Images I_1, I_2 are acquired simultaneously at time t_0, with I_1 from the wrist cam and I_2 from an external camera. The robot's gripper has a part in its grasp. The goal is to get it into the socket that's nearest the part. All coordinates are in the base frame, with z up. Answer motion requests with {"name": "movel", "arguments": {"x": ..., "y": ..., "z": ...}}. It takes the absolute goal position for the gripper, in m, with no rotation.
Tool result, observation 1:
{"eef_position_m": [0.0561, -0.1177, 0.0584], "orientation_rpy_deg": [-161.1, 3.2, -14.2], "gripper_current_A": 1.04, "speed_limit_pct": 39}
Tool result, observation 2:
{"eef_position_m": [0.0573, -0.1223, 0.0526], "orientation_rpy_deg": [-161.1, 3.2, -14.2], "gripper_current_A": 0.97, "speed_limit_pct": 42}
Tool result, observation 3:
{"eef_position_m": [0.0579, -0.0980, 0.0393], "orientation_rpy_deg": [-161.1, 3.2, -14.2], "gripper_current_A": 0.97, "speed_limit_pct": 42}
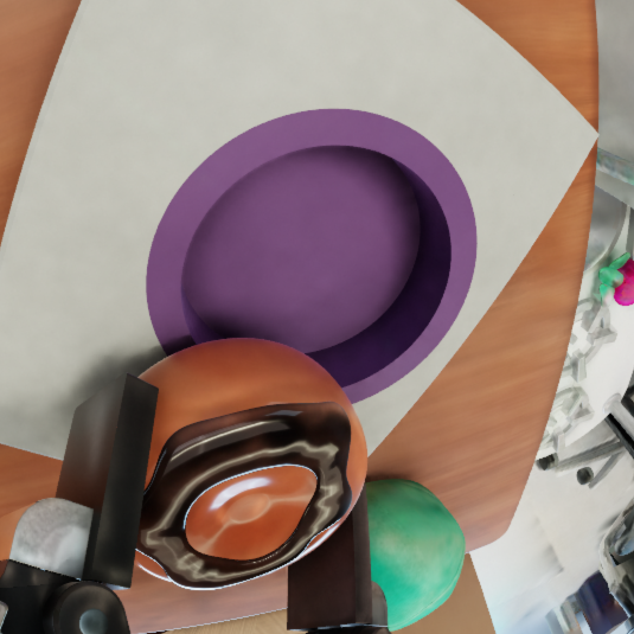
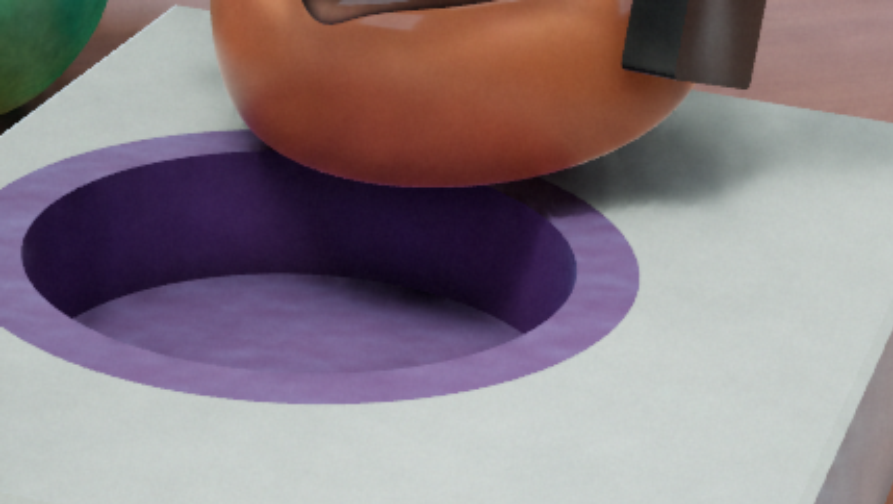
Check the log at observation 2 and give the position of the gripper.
[0.0573, -0.1223, 0.0526]
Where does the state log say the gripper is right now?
[0.0579, -0.0980, 0.0393]
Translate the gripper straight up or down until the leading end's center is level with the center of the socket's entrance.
{"name": "movel", "arguments": {"x": 0.0579, "y": -0.0980, "z": 0.0317}}
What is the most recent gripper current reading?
0.97 A
